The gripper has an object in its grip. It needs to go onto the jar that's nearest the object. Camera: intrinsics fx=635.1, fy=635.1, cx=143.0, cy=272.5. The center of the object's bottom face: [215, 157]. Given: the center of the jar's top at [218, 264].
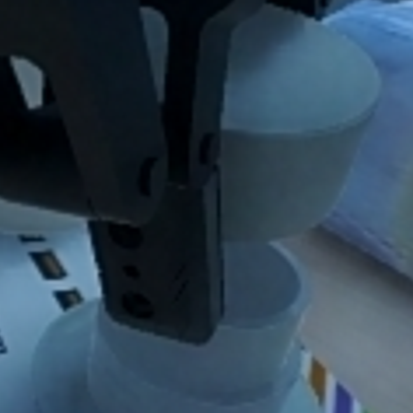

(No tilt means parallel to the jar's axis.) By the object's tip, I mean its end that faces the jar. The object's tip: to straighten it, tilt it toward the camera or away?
Toward, by 11°.
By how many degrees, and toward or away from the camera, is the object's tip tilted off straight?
11 degrees, away from the camera.
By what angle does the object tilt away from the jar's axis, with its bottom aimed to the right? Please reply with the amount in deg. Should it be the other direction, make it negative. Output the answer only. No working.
1
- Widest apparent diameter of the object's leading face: 257 px
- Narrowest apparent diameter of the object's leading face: 146 px
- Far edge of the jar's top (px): [228, 219]
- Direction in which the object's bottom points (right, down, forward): [-0.10, 0.70, 0.71]
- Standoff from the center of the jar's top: 25 mm
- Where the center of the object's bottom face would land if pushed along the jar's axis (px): [191, 254]
